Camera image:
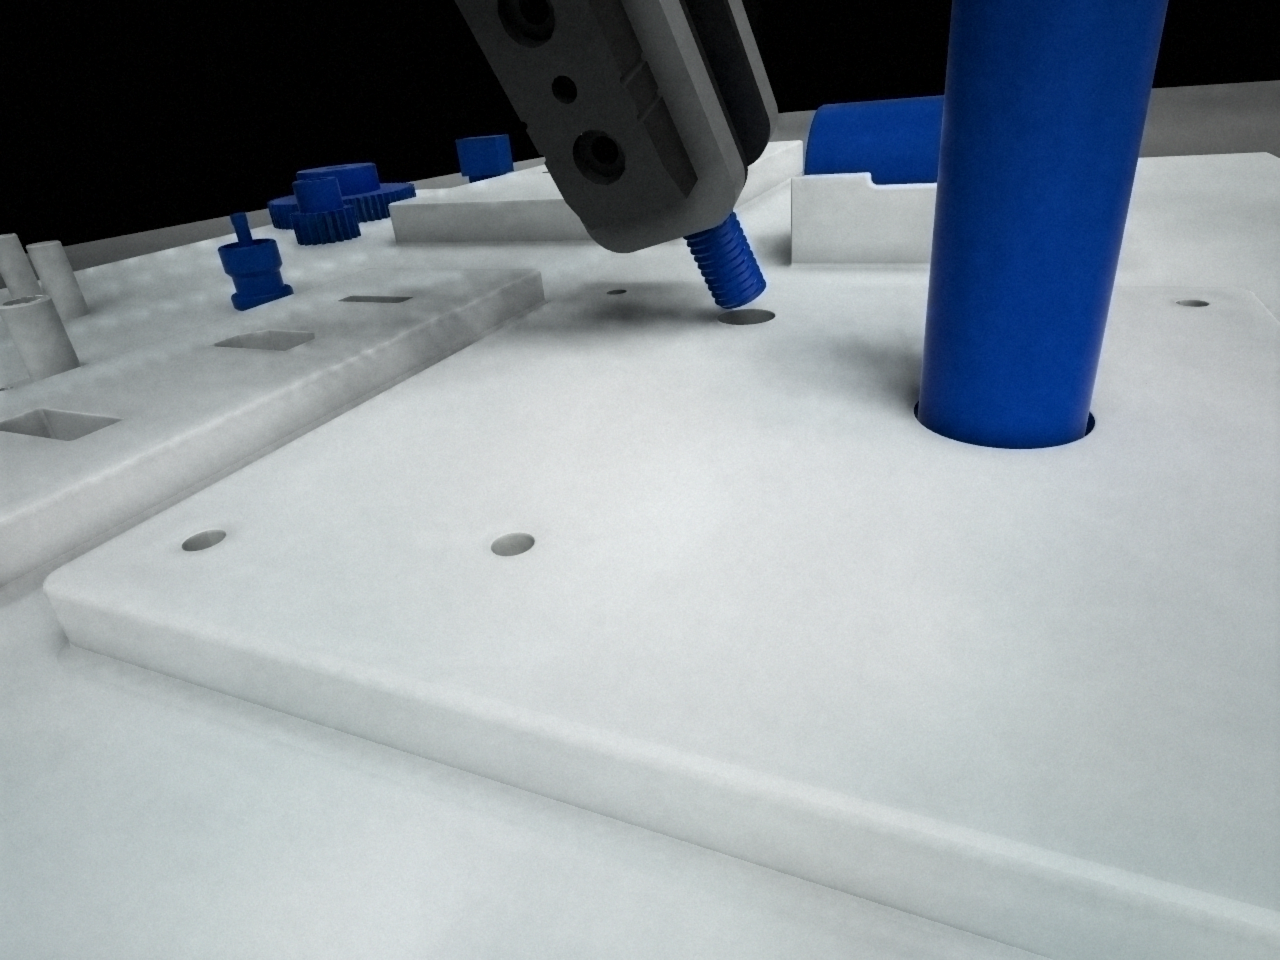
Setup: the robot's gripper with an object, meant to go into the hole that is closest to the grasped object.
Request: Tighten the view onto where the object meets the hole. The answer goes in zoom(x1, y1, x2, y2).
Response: zoom(650, 200, 840, 390)
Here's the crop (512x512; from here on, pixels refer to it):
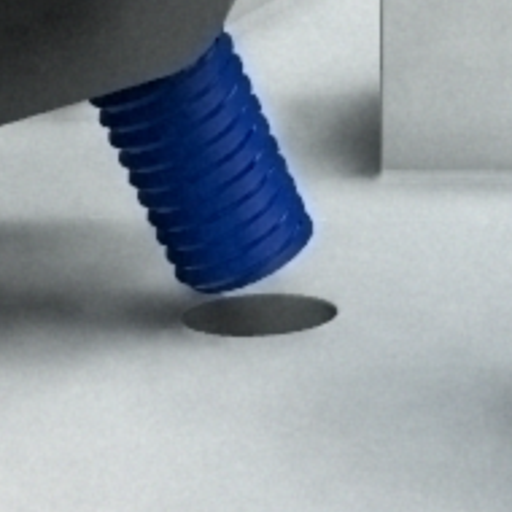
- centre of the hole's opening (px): (259, 312)
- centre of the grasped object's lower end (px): (245, 253)
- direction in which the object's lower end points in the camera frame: [0.46, 0.70, 0.55]
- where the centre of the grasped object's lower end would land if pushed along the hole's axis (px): (247, 323)
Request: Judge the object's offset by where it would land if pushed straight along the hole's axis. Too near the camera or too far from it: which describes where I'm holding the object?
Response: Too near the camera.
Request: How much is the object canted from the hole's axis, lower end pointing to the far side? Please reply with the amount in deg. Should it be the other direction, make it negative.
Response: 13.2
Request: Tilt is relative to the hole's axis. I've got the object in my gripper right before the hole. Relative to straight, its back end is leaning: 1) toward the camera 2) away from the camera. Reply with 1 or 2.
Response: 1
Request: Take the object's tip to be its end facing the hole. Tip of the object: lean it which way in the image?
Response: Left
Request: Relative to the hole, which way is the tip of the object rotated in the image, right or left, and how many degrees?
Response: Right, 21.0 degrees
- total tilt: 24.7°
